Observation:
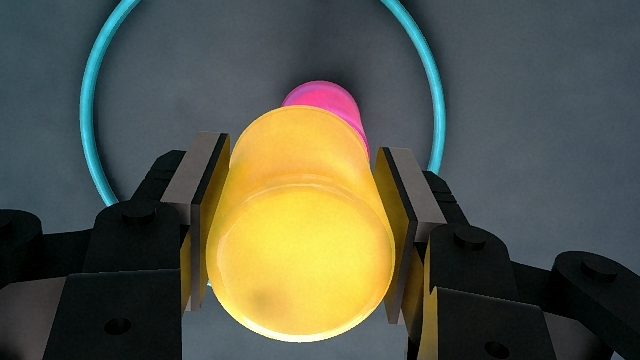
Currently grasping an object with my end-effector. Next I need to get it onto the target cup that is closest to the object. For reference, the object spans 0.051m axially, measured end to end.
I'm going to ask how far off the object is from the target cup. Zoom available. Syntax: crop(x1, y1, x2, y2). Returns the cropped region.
crop(190, 60, 440, 310)
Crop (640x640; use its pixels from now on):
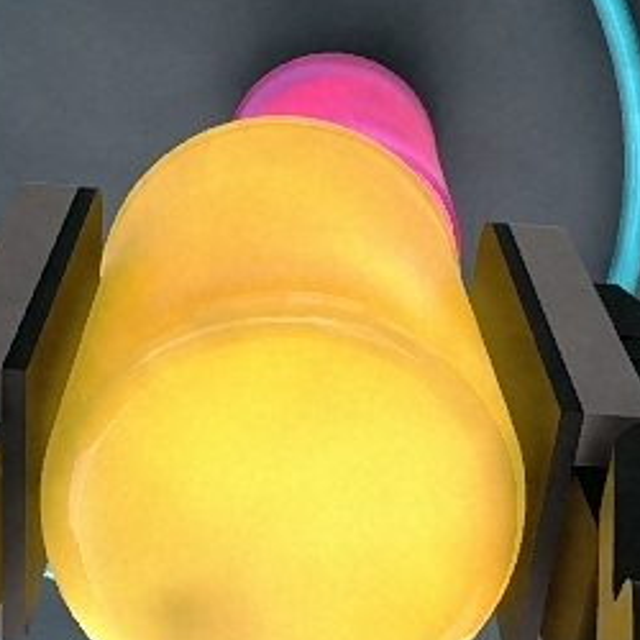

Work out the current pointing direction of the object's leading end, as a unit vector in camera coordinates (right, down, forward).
[-0.04, -0.33, 0.94]

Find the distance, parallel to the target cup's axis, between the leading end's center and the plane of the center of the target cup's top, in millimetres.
23.4 mm

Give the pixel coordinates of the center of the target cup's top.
(346, 257)

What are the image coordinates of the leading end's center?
(281, 292)

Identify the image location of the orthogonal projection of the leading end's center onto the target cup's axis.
(355, 321)

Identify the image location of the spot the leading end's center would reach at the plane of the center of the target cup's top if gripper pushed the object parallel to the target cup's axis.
(281, 231)

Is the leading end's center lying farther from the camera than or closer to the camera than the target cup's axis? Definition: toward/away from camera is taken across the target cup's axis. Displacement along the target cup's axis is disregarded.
closer

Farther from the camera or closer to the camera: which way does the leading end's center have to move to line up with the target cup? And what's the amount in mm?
3.9 mm farther

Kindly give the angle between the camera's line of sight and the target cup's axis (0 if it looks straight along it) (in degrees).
17.0
